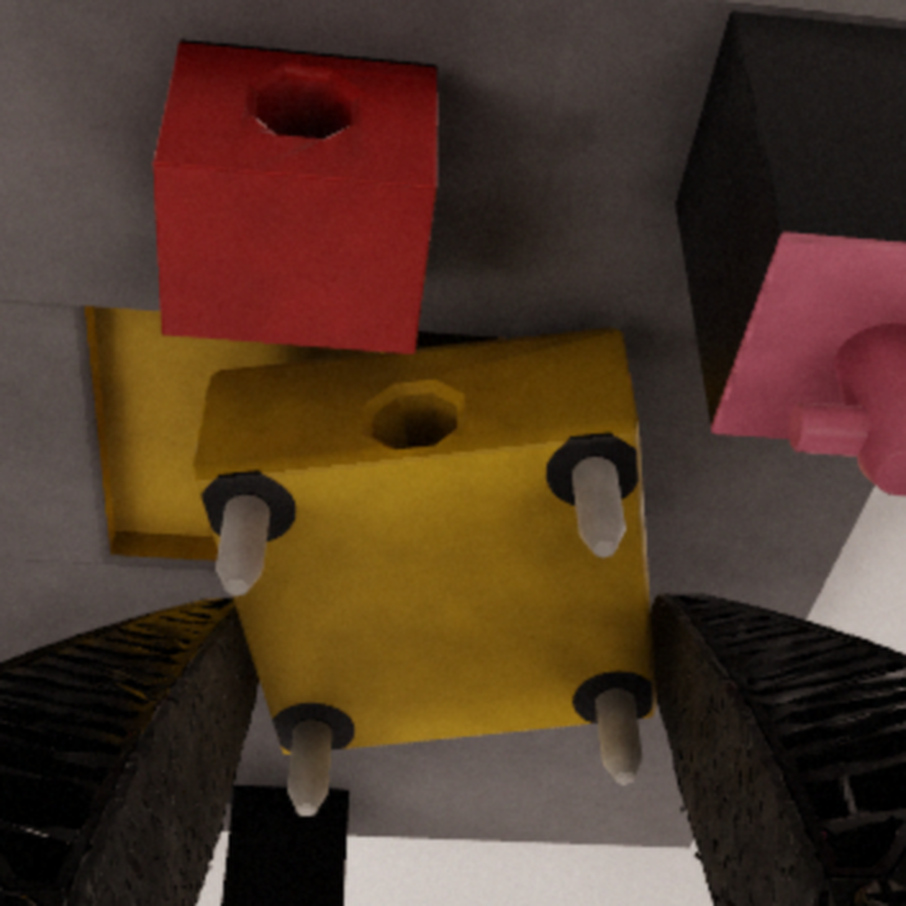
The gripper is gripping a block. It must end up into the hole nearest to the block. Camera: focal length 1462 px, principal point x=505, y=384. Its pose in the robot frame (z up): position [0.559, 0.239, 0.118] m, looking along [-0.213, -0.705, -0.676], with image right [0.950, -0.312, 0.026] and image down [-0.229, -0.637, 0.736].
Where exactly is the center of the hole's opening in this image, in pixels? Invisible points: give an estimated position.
x=291, y=461
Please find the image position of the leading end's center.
x=441, y=494
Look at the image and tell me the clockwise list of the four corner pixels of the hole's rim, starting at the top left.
x=76, y=307, x=510, y=340, x=463, y=583, x=105, y=563
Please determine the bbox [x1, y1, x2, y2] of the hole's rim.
[76, 307, 510, 583]
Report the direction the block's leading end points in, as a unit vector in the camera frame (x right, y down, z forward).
[-0.04, -0.62, 0.79]
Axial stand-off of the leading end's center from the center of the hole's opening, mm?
5.4 mm
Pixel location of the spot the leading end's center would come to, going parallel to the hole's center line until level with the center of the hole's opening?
x=442, y=460
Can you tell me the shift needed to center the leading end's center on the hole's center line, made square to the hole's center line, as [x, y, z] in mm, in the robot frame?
[-17.5, 6.1, 0.0]
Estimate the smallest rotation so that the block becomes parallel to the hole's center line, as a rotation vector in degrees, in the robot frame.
[9, -4, 0]
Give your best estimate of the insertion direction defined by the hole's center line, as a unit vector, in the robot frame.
[0.00, 0.00, -1.00]
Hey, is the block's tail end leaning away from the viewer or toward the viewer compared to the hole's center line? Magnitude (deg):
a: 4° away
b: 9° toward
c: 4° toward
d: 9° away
b
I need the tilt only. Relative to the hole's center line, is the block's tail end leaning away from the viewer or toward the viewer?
Toward
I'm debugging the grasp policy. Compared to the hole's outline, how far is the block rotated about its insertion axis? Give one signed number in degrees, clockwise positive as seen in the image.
-13°
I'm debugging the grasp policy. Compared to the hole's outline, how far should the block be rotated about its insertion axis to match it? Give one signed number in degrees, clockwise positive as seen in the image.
13°
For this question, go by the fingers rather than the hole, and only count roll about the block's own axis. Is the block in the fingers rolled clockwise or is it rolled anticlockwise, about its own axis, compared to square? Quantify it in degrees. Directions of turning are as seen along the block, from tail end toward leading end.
Anticlockwise, 7°
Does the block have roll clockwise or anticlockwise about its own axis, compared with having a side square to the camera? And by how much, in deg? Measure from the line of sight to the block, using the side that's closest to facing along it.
Anticlockwise, 7°
